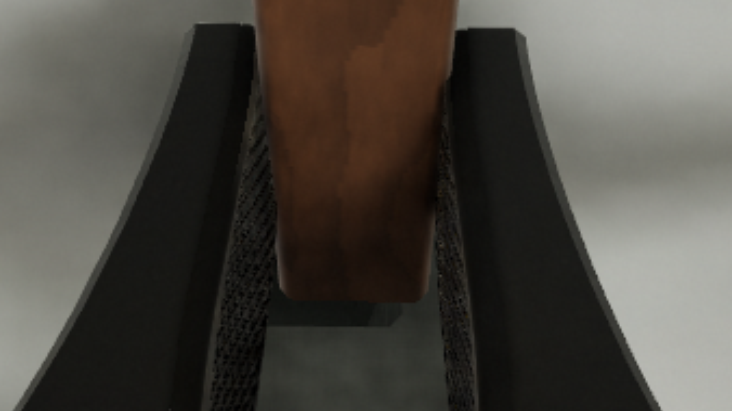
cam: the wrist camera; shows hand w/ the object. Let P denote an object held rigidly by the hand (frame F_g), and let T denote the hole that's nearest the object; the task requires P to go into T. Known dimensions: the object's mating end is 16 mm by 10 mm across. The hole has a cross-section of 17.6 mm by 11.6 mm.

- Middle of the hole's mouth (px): [325, 280]
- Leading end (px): [354, 265]
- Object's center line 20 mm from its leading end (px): [354, 179]
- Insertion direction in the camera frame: [-0.09, 0.45, 0.89]
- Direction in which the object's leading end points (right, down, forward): [0.07, 0.44, 0.89]
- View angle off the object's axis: 25.2 deg
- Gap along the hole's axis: 10.5 mm
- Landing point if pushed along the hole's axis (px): [340, 304]
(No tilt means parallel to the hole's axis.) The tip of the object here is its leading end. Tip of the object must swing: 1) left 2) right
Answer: 1
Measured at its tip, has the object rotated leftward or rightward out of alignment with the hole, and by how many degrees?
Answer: Rightward, 8.0°
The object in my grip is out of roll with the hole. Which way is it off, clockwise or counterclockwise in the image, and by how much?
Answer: Clockwise, by 4.8°.
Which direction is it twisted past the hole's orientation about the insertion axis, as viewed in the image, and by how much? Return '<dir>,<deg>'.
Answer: clockwise,4.8
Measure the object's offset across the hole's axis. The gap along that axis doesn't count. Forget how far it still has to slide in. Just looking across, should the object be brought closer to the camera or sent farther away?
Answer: farther away
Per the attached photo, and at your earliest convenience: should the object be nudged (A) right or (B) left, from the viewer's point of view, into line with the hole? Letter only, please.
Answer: B
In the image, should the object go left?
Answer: Yes
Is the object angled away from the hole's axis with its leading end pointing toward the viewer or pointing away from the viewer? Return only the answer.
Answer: Away
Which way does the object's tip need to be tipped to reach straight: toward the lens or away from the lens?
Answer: Toward the lens, by 3.4°.
